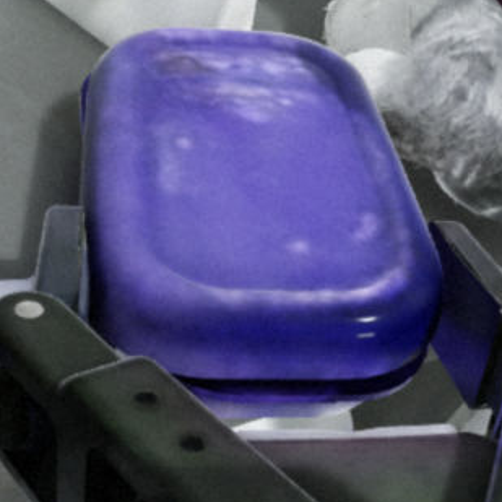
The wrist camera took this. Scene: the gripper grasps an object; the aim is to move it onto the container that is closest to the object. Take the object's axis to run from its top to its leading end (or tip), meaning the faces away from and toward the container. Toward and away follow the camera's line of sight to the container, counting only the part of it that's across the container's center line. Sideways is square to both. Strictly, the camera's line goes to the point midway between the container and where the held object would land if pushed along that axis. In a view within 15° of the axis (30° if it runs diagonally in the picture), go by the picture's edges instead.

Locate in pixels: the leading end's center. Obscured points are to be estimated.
[246, 180]
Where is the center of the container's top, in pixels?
[244, 196]
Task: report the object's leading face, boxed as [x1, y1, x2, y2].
[76, 52, 437, 379]
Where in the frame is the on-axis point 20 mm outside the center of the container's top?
[272, 128]
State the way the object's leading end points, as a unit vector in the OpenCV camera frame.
[-0.06, 0.78, 0.62]
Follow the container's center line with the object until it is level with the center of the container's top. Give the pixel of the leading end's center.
[235, 205]
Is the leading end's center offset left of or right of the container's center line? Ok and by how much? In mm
1.1 mm left
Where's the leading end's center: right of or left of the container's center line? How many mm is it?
1.1 mm left
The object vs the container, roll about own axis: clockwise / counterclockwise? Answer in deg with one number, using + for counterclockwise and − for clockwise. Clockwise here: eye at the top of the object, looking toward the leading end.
-6
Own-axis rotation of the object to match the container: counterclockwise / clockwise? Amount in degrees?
6° counterclockwise
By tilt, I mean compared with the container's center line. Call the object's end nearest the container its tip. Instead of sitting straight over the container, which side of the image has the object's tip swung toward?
Right
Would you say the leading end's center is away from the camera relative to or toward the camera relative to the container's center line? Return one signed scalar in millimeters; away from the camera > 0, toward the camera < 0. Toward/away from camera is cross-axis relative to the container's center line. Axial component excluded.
-4.5
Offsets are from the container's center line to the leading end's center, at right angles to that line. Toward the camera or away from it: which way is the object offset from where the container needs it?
Toward
